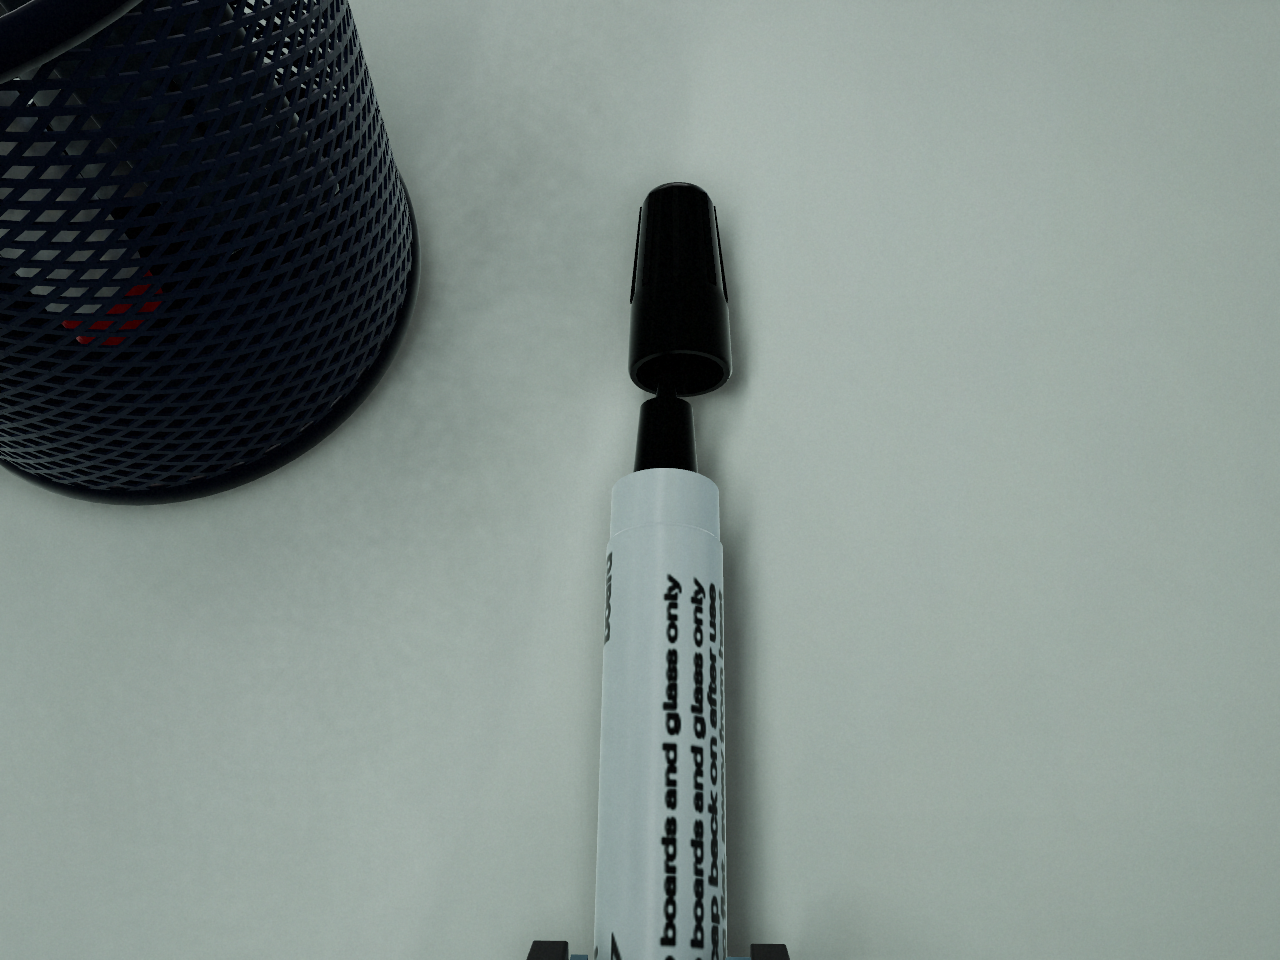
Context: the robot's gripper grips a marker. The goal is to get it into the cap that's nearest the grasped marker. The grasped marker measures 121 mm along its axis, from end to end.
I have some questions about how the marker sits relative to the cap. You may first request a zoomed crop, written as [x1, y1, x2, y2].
[500, 310, 760, 570]
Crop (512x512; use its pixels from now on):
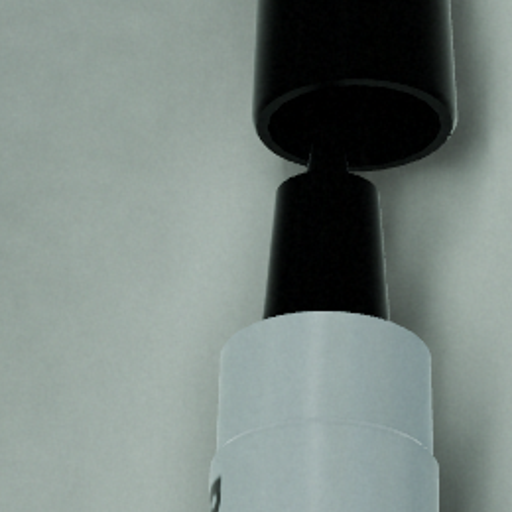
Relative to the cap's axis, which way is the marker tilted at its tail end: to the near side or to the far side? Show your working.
If it were straight, the marker would be seen about 62° from end-on
It's seen about 58° from end-on
Its tail end leans 62 - 58 = 4° to the near side, so its leading end points to the far side
So: near side
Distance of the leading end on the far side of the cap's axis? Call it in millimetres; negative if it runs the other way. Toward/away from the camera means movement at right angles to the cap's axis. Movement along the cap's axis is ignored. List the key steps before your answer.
Leading end at (328, 129), cap at (354, 127)
Gap along the axis ≈ 1.5 mm
Pushed straight in, it lands at (327, 112)
Its miss has a component of 14.7 px to the near side
Scale that way ≈ 6.1 px/mm
Offset = 14.7 / 6.1 = 2.4 mm
So: -2.4
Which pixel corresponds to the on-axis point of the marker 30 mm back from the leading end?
(324, 483)
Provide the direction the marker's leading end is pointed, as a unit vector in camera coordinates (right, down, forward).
[0.02, -0.89, 0.46]
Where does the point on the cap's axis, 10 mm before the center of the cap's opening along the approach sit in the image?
(356, 241)
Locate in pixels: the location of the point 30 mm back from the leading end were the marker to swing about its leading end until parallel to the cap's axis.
(331, 493)
